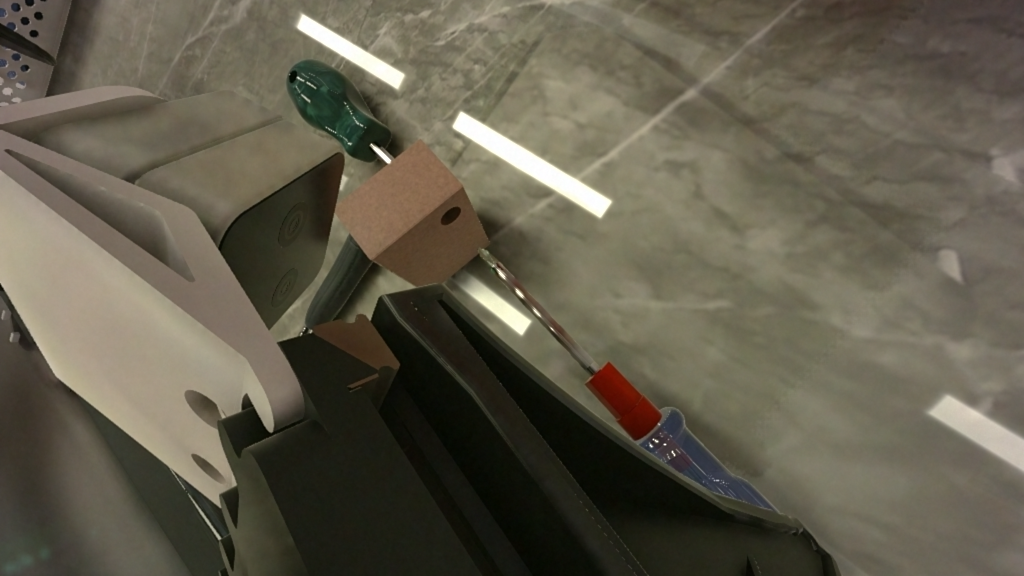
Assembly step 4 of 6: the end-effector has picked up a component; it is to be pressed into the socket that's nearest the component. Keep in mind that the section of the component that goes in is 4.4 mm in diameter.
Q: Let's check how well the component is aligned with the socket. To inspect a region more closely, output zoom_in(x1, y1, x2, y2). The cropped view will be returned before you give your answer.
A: zoom_in(420, 150, 560, 290)
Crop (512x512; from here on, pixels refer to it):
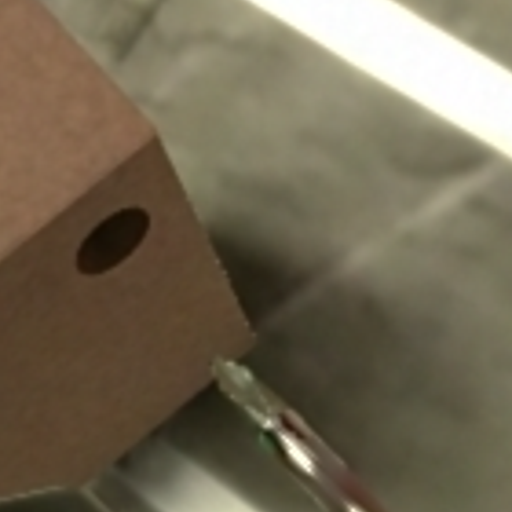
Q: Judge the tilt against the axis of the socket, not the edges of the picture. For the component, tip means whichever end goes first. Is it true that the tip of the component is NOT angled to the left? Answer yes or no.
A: no
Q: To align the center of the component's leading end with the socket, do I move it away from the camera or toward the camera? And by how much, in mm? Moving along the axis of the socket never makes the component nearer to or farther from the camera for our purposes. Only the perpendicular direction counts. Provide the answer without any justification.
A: 3.1 mm away
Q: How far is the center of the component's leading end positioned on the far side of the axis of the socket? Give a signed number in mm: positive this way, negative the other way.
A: -3.1
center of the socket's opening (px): x=113, y=241
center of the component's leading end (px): x=213, y=360
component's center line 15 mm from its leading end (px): x=311, y=462
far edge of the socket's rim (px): x=127, y=258
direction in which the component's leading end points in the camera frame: [-0.66, -0.70, 0.27]
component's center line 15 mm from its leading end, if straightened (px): x=307, y=467
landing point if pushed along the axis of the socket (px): x=102, y=232
